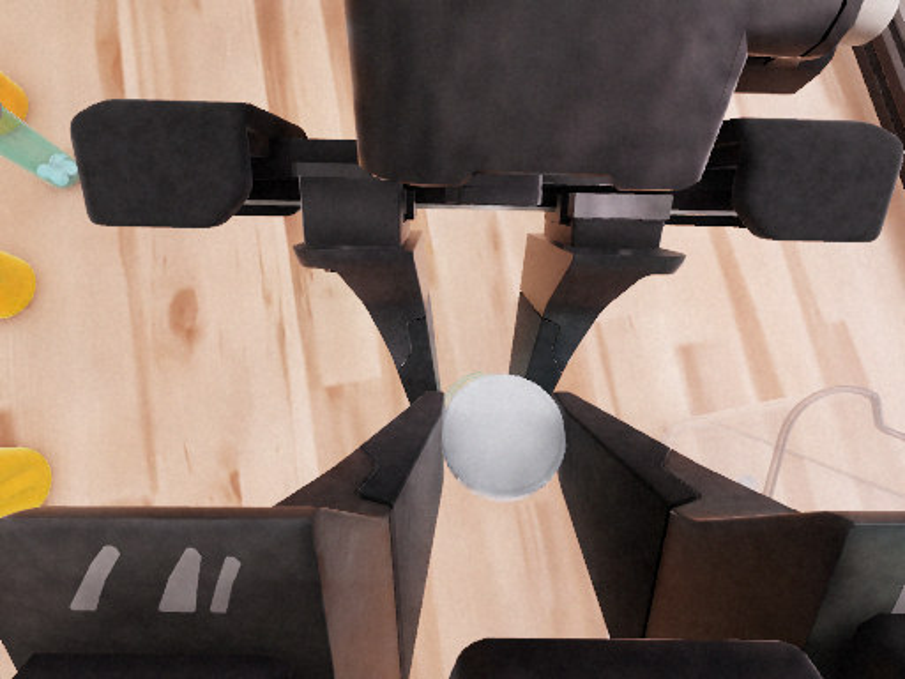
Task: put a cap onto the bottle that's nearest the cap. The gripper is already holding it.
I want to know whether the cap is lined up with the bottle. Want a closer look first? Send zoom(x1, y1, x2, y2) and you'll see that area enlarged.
zoom(390, 330, 600, 540)
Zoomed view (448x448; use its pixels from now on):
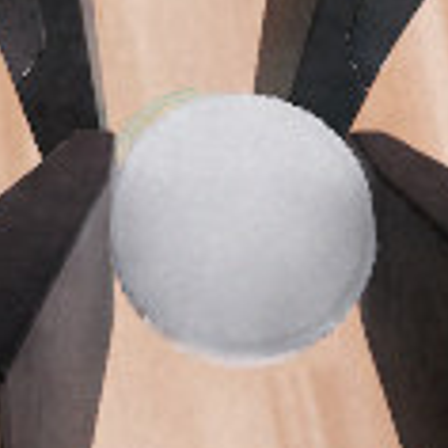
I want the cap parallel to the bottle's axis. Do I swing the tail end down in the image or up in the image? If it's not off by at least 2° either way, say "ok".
down
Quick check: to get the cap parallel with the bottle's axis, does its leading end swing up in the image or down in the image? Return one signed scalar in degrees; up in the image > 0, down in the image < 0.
16
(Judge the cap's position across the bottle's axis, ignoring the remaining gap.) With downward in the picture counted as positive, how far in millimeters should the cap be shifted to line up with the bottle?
-4.0 mm
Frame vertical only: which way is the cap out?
Toward the bottom
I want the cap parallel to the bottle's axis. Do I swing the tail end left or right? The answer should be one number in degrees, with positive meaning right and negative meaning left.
4
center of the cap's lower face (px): (237,233)
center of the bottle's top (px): (214,192)
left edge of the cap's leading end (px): (108,235)
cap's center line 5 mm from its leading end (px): (240,221)
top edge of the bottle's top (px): (212,89)
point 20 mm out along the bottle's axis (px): (242,195)
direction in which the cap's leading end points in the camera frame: [0.03, 0.43, 0.90]
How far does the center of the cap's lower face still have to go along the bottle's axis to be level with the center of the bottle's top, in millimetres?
Hard to tell when looking along the axis: roughly 0 to 12 mm. A look from the side would help.
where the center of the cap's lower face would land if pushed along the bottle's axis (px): (225,229)
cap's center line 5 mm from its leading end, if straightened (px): (244,236)
